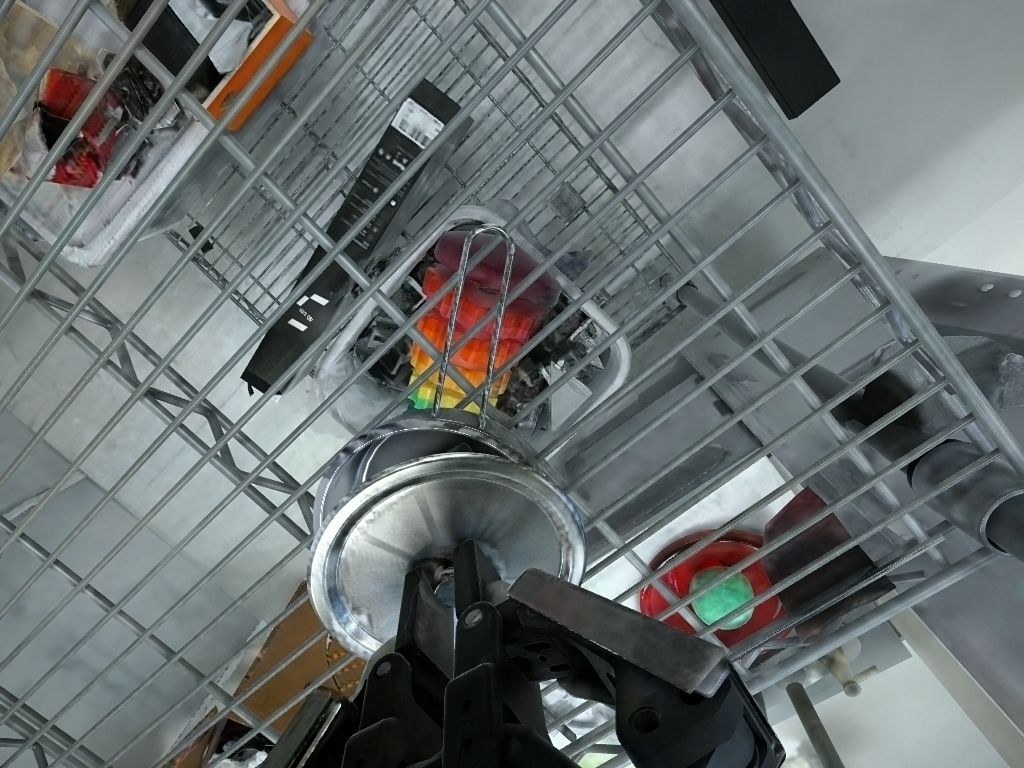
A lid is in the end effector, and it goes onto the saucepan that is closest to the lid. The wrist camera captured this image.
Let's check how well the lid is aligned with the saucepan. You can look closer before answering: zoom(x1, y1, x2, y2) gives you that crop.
zoom(160, 198, 730, 768)
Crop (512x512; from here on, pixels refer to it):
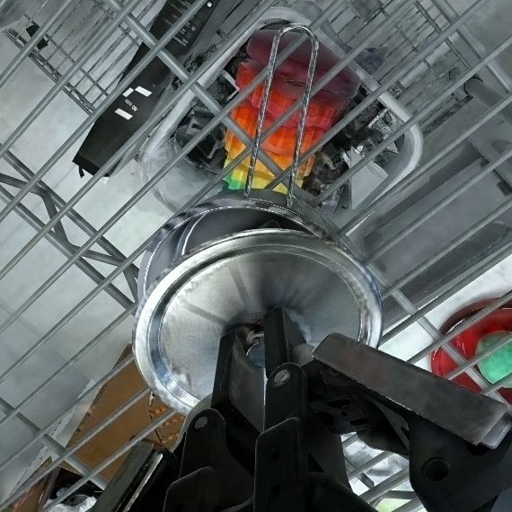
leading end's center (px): (263, 335)
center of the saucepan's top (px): (246, 304)
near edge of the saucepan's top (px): (276, 205)
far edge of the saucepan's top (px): (220, 389)
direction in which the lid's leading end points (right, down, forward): [-0.17, -0.39, 0.90]
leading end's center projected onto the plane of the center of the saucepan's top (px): (270, 307)
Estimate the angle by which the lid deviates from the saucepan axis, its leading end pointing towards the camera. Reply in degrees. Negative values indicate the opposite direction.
1
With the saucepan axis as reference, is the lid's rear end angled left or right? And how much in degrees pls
15° right
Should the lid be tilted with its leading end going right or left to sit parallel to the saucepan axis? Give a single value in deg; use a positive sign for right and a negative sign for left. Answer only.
15
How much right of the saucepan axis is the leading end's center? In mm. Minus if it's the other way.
10.5
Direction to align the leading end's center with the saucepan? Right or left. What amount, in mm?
10.5 mm left
